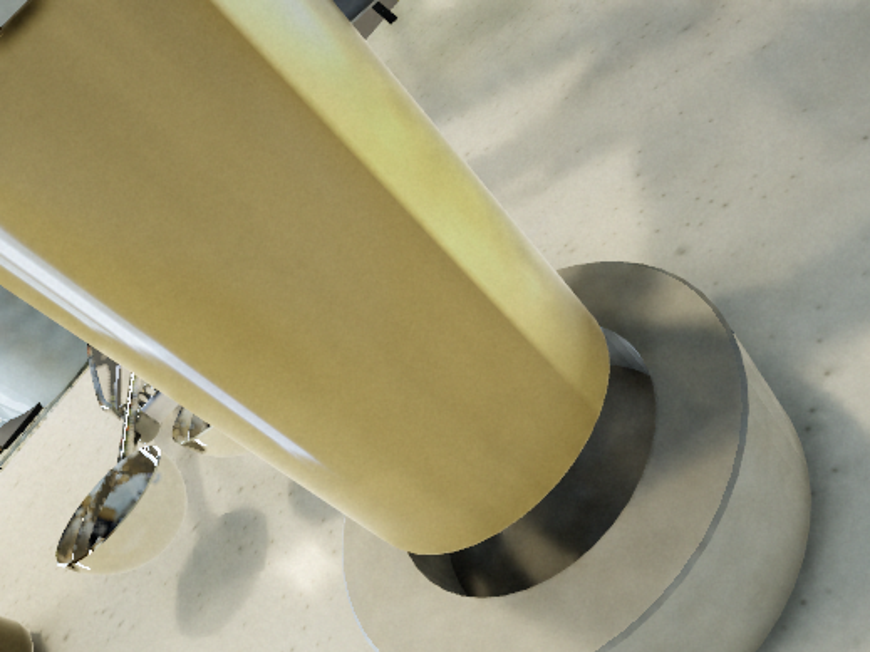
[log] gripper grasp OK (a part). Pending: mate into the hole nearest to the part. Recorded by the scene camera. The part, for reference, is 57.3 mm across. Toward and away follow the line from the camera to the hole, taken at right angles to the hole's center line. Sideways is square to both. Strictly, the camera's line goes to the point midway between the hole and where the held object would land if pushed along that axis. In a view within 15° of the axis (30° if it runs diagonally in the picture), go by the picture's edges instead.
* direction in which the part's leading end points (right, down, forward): [0.57, 0.57, 0.60]
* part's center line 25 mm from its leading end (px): [395, 341]
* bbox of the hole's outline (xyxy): [398, 322, 655, 597]
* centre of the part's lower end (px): [484, 421]
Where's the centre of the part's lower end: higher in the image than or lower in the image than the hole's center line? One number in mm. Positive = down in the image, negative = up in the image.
0
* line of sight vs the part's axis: 55°
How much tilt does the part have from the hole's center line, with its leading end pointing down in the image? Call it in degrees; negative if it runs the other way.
2
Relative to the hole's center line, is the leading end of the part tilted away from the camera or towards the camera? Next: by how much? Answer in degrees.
5° towards
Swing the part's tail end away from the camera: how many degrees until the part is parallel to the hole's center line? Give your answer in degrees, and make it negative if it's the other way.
-5
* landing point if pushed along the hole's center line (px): [500, 435]
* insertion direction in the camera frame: [0.54, 0.51, 0.67]
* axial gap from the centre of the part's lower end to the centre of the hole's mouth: 6 mm
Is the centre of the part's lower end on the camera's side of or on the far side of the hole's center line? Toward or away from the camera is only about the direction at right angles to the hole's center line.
far side
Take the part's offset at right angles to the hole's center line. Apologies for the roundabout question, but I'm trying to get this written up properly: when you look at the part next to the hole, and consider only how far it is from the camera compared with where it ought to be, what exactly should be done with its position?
Move it closer to the camera
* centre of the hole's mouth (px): [516, 448]
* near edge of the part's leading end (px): [562, 485]
